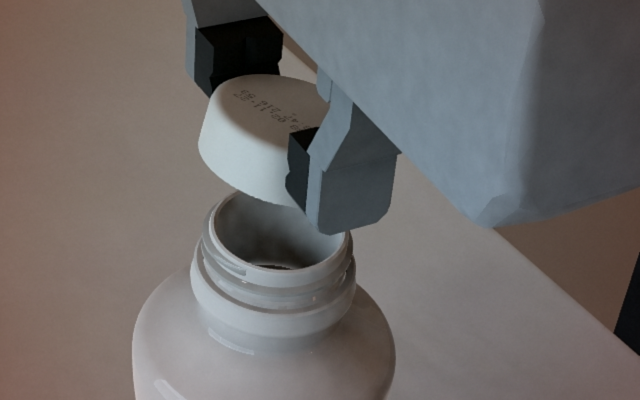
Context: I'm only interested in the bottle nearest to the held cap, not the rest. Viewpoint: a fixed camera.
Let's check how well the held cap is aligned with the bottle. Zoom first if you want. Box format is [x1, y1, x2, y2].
[140, 0, 420, 280]
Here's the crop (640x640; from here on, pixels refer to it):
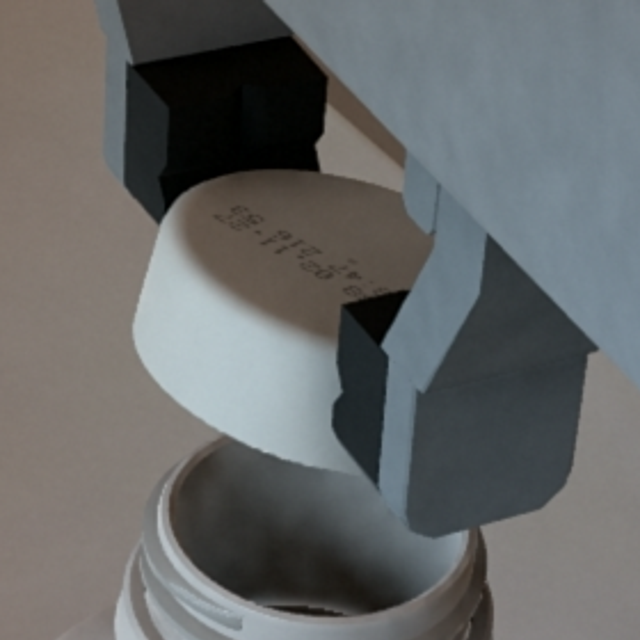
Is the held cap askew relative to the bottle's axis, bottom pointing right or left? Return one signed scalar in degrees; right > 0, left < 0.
-8
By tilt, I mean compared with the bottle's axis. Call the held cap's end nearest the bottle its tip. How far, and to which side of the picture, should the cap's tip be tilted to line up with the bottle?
8° to the right
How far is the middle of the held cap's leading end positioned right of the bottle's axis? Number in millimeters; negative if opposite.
-1.3
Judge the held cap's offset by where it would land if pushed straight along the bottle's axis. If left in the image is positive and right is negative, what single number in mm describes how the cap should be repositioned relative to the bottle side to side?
-1.3 mm
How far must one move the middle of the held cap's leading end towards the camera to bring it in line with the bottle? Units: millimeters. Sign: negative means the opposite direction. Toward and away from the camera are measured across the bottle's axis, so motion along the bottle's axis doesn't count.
-3.7
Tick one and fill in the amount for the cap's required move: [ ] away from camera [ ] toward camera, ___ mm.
Away from camera, 3.7 mm
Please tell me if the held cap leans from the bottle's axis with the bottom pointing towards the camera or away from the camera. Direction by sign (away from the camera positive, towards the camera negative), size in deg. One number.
-9
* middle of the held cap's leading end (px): (323, 372)
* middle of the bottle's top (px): (319, 516)
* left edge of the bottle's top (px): (158, 497)
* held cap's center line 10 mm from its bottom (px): (348, 285)
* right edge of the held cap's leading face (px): (511, 419)
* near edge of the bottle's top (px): (306, 624)
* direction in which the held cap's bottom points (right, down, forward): [-0.26, 0.83, 0.49]
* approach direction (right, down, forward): [-0.11, 0.77, 0.63]
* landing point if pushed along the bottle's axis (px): (304, 537)
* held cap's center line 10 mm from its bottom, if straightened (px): (333, 291)
